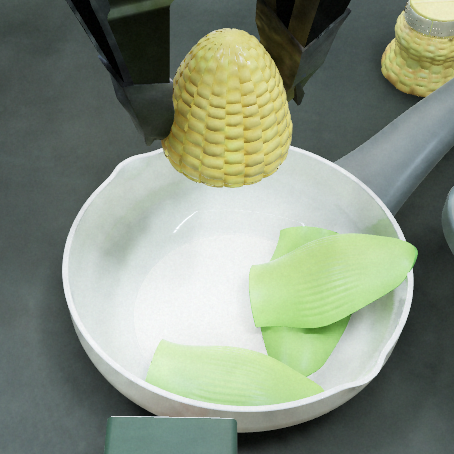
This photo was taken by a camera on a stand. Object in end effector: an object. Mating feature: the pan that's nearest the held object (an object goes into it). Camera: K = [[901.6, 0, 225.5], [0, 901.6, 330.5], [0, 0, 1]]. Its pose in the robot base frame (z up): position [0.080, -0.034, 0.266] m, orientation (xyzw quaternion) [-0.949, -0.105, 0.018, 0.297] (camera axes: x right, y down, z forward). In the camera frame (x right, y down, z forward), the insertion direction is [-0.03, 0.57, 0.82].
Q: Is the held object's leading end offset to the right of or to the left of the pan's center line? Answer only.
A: Left

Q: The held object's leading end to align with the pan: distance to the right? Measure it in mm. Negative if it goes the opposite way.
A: +6

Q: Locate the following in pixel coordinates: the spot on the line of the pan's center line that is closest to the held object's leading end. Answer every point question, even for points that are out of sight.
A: [243, 168]

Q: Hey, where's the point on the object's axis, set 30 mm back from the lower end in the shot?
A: [228, 61]

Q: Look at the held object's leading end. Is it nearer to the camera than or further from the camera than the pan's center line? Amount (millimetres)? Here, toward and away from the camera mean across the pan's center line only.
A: Further, 10 mm

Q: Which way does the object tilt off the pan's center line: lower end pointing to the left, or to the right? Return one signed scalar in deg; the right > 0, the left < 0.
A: 0

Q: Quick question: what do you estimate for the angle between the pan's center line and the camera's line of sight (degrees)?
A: 39°

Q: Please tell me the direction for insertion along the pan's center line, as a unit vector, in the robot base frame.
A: [0.00, 0.00, -1.00]

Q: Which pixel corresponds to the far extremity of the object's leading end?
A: [228, 98]

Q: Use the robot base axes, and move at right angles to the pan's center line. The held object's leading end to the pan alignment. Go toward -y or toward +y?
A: -y

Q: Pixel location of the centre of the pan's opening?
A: [237, 261]

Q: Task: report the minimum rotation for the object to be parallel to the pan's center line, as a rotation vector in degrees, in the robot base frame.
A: [0, 0, 0]

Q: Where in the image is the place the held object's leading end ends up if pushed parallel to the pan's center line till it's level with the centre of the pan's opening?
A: [222, 237]

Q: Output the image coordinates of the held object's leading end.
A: [225, 142]

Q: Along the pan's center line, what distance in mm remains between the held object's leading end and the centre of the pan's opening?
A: 43 mm

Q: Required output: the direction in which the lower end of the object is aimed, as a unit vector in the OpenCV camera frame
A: [-0.03, 0.57, 0.82]
